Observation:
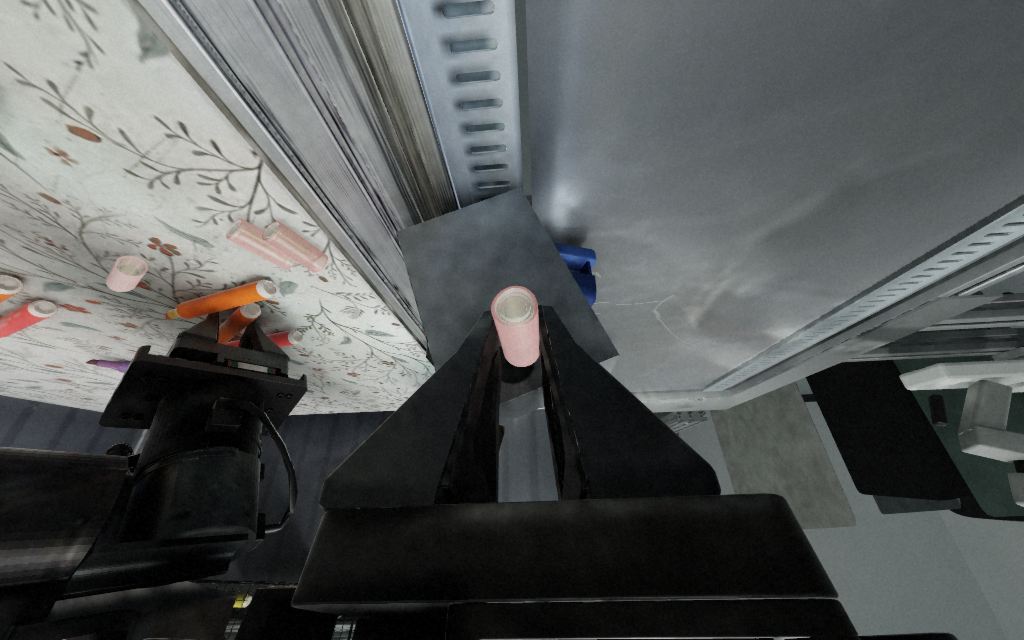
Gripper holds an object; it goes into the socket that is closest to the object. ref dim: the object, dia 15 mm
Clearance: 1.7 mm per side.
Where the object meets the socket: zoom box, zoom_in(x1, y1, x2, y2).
zoom_in(450, 280, 580, 410)
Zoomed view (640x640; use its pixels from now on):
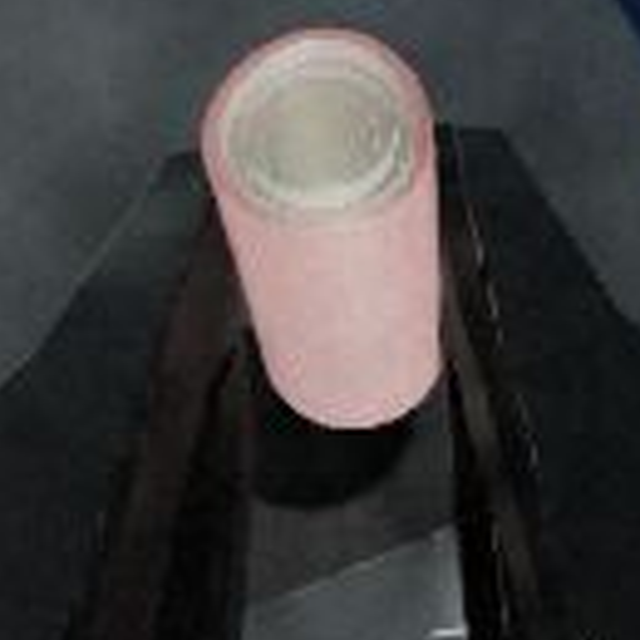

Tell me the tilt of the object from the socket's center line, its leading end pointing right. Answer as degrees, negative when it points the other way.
-1

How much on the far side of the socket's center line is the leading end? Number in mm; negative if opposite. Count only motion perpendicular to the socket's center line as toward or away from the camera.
1.9

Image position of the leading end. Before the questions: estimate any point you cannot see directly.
(353, 343)

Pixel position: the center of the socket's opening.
(308, 404)

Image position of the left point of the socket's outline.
(203, 430)

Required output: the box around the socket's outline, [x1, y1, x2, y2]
[202, 304, 416, 509]

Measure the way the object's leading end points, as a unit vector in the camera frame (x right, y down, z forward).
[0.09, 0.48, 0.87]

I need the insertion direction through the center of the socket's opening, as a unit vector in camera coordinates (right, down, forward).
[0.10, 0.45, 0.89]

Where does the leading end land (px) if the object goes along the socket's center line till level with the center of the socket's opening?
(358, 369)

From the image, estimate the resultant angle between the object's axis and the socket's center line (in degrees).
2
